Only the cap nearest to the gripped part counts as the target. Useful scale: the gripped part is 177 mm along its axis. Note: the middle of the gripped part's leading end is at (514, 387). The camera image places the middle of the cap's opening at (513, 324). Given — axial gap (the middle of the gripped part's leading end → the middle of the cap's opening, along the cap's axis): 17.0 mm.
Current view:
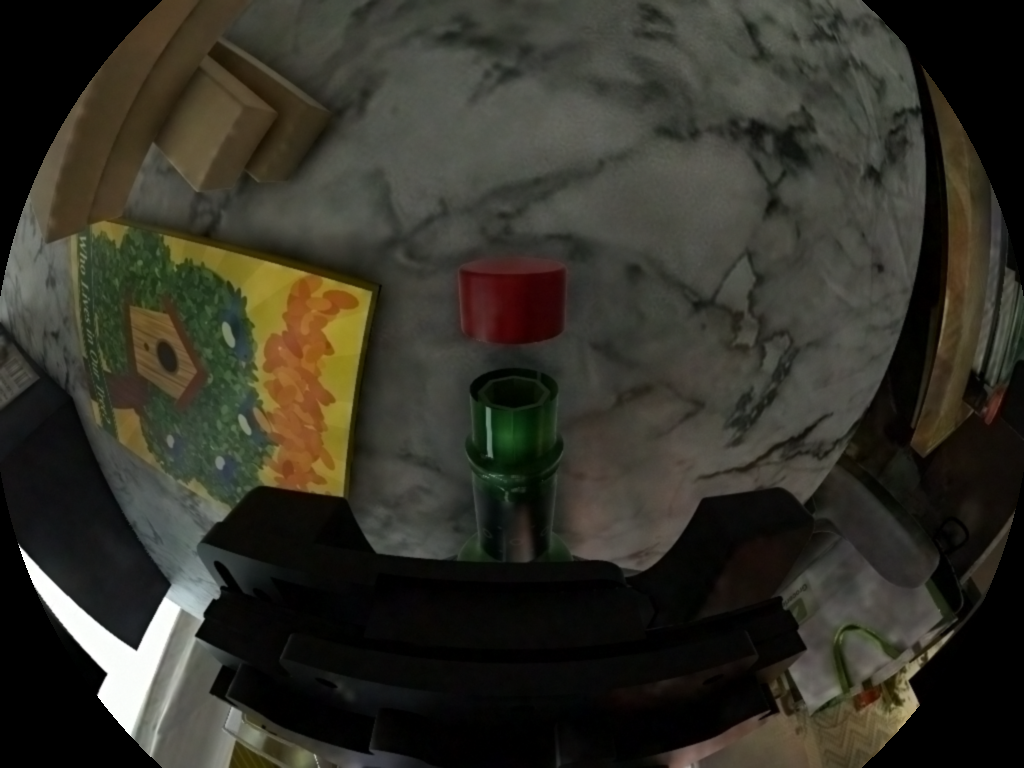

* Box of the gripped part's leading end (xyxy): [469, 368, 558, 411]
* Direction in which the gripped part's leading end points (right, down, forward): [-0.01, -0.88, -0.47]
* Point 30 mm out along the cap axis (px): (514, 432)
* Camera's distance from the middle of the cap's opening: 8.1 cm
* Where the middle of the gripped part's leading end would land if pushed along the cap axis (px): (513, 322)

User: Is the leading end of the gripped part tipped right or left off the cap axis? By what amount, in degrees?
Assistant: 0°

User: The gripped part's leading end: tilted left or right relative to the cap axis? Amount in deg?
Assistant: 0°

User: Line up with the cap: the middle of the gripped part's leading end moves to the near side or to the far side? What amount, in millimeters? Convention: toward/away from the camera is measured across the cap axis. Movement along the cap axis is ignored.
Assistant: Near side, 1.6 mm

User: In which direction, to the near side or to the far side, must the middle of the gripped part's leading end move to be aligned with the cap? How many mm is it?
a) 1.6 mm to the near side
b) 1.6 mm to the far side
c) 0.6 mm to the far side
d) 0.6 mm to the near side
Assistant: a
